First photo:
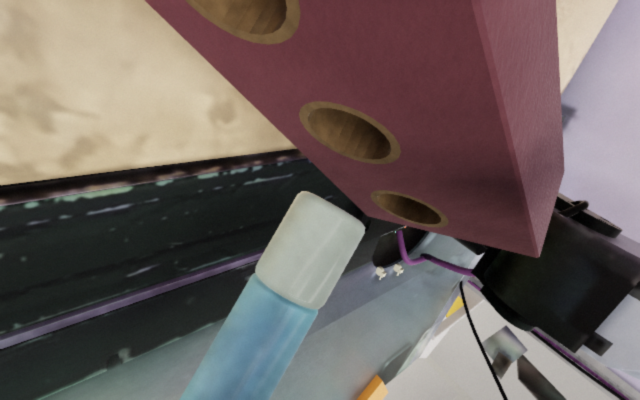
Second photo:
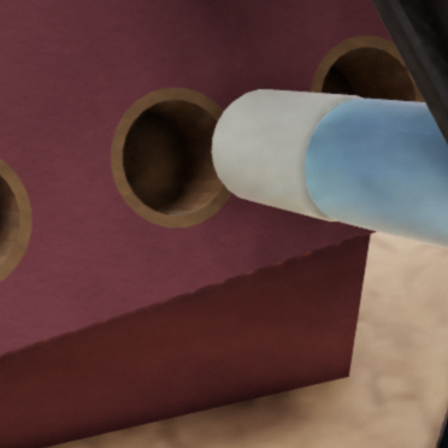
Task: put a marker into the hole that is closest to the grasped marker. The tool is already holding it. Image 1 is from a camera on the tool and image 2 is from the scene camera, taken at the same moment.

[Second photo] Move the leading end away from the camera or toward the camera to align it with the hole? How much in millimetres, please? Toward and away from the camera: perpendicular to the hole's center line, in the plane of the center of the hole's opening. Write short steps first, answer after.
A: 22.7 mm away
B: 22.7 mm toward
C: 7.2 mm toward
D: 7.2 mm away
The second photo: leading end at (253, 144), hole at (176, 157)
The first photo: leading end at (334, 207), hole at (348, 135)
Let g be the gap along the axis, d the offset away from the second photo's camera, and s the offset downward in the second photo
s ≈ -1.0 mm
In the second photo it looks 14.1 mm out along the axis: 0.43 g + 0.9 d + 0.01 s = 14.1
In the first photo it looks 18.4 mm out along the axis: 0.91 g + 0.35 d + 0.22 s = 18.4
Solving: g = 17.7 mm, d = 7.2 mm
So: C
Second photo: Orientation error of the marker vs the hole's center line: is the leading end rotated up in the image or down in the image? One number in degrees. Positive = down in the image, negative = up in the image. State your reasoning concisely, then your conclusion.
Leading end at (253, 144)
30 mm back along its center line: (375, 164)
If it were straight, that would be at (356, 132)
The difference has a component of 33.5 px down in the image
At about 6.55 px/mm, that's 33.5 / 6.55 = 5.1 mm
Its rear end leans asin(5.1 / 30) = 10° that way, so its leading end points up in the image
So: -10
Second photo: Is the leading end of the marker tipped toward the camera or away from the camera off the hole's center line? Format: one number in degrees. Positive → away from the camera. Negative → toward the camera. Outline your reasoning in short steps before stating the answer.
If it were straight, the marker would be seen about 30° from end-on
It's seen about 37° from end-on
Its rear end leans 37 - 30 = 7° away from the camera, so its leading end points toward the camera
So: -7
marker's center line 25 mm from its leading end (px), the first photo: (286, 290)
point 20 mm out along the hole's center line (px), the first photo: (317, 203)
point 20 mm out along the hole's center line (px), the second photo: (225, 152)
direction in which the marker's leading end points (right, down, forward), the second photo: [-0.36, -0.16, 0.92]
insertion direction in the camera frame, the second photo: [-0.24, 0.00, 0.97]
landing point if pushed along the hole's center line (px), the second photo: (208, 149)
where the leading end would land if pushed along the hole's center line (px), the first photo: (359, 150)
